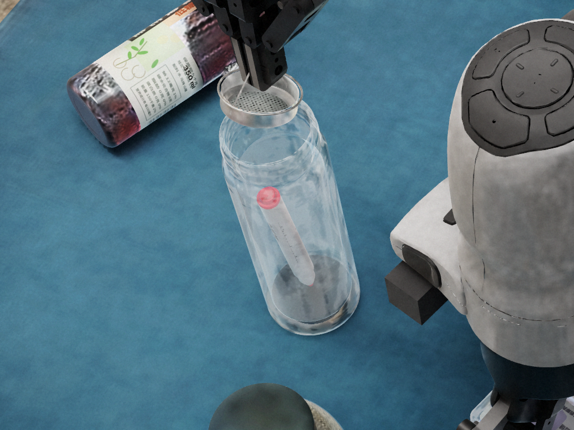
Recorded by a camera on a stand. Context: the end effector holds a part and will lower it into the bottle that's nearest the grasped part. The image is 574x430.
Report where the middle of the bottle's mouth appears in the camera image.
(266, 128)

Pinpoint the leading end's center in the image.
(258, 108)

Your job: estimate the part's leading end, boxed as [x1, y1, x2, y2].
[221, 88, 294, 130]

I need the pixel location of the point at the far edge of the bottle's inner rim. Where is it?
(258, 96)

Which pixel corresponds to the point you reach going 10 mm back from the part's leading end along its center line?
(259, 95)

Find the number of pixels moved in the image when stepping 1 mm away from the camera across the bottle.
1.2

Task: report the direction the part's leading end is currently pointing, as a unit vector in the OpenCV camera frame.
[-0.09, 0.78, 0.62]

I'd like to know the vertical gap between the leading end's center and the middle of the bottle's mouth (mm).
14 mm

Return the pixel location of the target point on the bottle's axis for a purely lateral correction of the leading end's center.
(262, 113)

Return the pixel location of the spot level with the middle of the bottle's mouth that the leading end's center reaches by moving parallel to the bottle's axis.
(262, 123)

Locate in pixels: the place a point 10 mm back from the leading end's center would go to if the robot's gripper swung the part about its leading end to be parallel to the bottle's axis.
(255, 97)

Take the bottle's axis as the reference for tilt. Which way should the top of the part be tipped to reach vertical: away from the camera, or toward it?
toward

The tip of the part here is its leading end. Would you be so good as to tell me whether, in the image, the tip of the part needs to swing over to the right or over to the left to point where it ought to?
It needs to swing 17° over to the right.

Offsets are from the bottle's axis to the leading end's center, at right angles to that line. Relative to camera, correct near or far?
Near

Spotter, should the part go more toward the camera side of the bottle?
Yes
